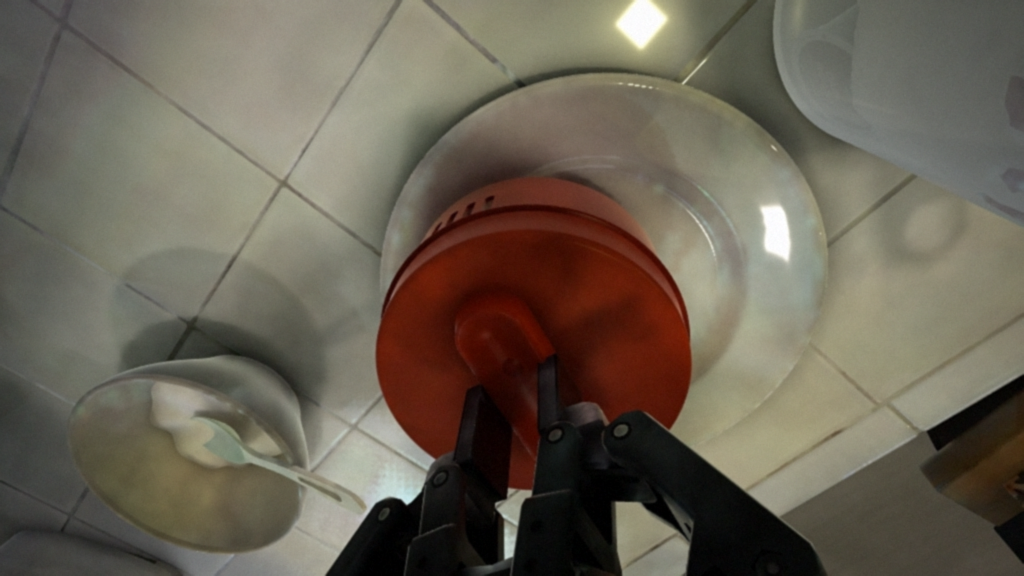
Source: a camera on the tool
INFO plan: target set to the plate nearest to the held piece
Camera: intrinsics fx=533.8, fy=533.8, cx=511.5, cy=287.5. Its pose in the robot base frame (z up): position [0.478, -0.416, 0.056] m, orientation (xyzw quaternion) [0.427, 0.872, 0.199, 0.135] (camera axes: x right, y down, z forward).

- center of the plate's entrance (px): (593, 311)
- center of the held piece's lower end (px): (535, 300)
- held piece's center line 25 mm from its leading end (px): (533, 328)
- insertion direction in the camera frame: [0.07, -0.46, 0.88]
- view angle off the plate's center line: 30 deg
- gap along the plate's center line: 5.3 mm
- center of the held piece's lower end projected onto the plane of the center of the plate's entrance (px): (535, 295)
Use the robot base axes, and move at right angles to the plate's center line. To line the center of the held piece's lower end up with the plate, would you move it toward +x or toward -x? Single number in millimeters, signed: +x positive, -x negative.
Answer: -10.5
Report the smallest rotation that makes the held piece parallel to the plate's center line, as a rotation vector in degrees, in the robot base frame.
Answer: [0, 0, 0]
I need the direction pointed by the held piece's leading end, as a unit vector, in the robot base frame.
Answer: [0.00, 0.01, -1.00]
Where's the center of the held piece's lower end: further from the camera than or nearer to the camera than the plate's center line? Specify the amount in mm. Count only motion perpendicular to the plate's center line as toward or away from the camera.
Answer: 10.3 mm nearer
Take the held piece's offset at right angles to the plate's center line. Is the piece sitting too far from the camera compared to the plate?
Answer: No
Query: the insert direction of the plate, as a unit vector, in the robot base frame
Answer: [0.00, 0.00, -1.00]
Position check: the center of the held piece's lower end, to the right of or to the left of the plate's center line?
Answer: left
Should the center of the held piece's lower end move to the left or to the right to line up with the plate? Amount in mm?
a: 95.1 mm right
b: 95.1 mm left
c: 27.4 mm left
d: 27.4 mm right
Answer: d
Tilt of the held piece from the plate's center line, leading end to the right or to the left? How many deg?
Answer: 0 deg
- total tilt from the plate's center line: 0 deg
